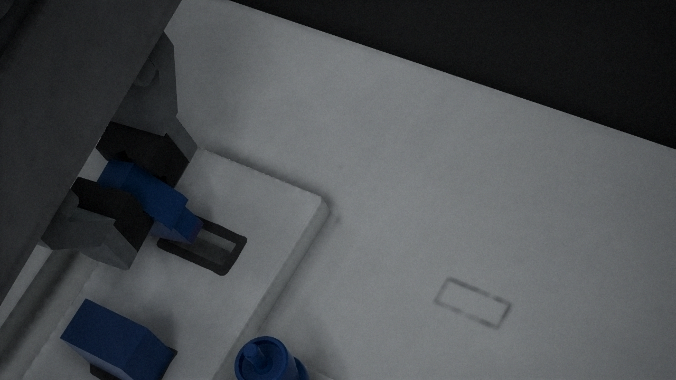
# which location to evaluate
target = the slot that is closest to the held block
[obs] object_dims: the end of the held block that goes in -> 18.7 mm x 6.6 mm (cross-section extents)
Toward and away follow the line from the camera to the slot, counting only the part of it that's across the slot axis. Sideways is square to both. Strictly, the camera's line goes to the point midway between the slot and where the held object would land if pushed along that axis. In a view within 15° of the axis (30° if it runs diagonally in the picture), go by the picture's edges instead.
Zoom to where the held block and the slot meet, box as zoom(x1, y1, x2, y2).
zoom(70, 120, 280, 330)
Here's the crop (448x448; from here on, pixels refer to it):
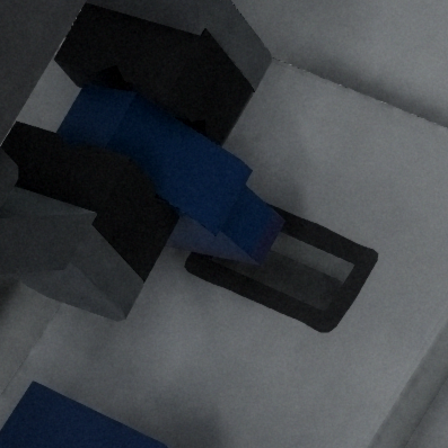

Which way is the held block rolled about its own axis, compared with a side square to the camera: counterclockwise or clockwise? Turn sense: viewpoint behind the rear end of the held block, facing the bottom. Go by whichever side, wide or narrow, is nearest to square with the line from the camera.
Counterclockwise

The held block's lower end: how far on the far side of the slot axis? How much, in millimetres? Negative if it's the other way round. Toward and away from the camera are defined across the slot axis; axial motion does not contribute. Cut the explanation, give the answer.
6

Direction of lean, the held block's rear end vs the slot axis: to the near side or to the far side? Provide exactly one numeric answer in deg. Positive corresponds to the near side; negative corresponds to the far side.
-13.6

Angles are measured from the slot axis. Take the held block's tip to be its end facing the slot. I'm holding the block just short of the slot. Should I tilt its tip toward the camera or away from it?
Away from the camera.

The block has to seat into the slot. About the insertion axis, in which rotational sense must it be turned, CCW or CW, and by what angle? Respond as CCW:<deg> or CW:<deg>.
CW:5.3

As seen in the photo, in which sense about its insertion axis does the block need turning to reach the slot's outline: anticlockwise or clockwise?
clockwise

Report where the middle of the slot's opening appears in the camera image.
(281, 260)

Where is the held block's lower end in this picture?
(223, 233)

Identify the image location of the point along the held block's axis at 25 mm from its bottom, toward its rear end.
(100, 126)

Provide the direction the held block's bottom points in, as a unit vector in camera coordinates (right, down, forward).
[0.51, 0.53, 0.68]

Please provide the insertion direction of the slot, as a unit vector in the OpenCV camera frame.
[0.29, 0.49, 0.82]

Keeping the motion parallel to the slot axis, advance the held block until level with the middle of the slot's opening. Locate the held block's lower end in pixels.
(234, 247)
